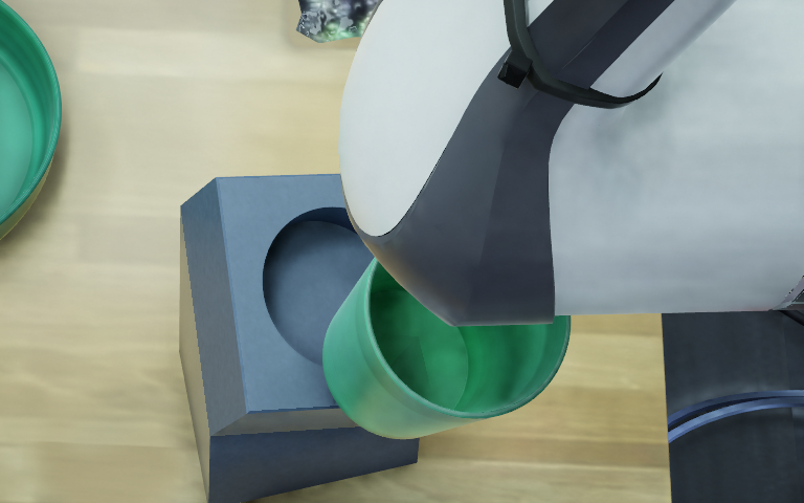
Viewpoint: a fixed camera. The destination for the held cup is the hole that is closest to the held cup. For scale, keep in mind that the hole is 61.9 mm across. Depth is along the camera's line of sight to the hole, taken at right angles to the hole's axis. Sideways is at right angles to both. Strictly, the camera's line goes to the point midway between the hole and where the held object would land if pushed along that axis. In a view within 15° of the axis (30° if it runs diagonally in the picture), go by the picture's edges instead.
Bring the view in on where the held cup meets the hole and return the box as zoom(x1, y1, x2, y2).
zoom(100, 13, 590, 503)
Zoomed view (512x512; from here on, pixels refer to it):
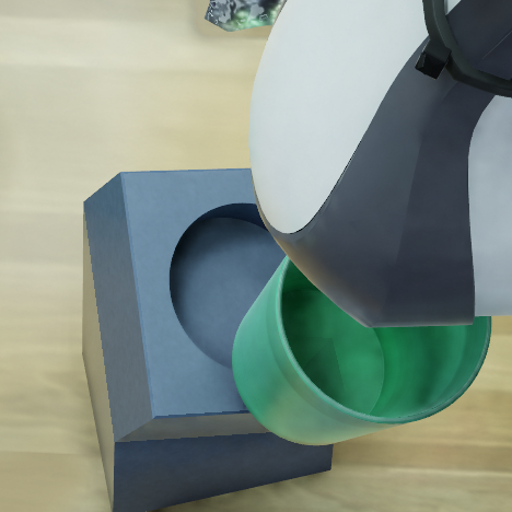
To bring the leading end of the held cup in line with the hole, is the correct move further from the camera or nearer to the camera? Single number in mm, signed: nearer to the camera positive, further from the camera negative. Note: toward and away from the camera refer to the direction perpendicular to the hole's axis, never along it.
0.0
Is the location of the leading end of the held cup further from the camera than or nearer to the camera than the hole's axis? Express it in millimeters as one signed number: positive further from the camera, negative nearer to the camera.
0.0
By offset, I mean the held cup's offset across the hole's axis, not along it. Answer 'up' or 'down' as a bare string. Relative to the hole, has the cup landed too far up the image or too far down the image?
down
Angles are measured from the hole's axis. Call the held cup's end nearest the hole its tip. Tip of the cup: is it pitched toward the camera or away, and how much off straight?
Away, 6°
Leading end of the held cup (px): [309, 365]
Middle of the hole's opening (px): [251, 288]
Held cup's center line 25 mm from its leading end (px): [331, 350]
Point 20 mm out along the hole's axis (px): [273, 273]
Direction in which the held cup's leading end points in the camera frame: [-0.29, 0.24, 0.93]
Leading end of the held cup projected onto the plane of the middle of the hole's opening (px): [302, 369]
